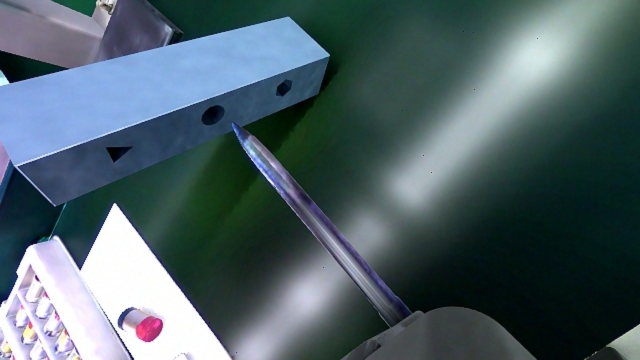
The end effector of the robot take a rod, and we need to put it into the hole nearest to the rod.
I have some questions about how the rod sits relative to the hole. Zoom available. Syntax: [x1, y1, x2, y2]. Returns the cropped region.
[190, 70, 290, 170]
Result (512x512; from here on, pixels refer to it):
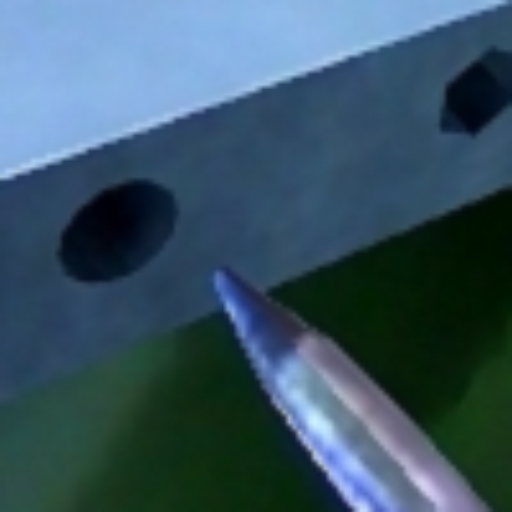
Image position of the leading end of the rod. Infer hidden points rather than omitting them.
[221, 275]
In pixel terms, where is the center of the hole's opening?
[119, 233]
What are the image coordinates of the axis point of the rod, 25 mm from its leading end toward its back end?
[384, 466]
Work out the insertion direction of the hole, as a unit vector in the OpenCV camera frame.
[-0.64, -0.72, 0.28]
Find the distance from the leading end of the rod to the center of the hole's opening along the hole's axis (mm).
11.4 mm
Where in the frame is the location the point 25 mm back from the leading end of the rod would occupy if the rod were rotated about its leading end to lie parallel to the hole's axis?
[384, 468]
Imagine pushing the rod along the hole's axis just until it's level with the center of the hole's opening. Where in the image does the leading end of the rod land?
[152, 193]
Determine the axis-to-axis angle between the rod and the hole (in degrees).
1 deg
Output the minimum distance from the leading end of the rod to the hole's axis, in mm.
5.0 mm
